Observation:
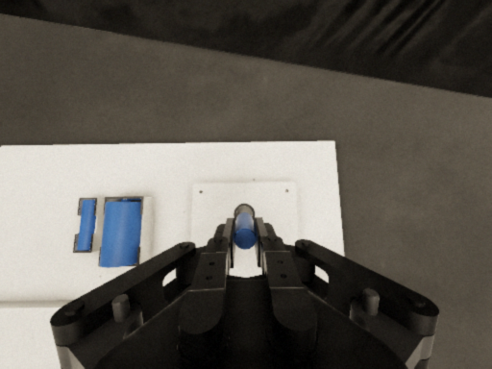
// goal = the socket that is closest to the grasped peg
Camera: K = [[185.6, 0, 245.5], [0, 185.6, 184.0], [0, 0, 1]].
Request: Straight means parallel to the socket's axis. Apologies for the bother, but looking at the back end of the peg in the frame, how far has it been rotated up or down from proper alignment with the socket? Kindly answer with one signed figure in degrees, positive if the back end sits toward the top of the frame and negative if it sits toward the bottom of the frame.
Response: -14°
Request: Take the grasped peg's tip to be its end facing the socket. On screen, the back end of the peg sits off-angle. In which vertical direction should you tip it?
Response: Up
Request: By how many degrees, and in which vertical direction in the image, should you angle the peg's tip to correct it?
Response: 14° down
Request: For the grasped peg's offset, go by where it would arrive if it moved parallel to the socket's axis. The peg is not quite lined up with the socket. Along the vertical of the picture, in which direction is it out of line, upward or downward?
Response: Downward
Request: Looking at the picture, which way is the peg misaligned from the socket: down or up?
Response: Down
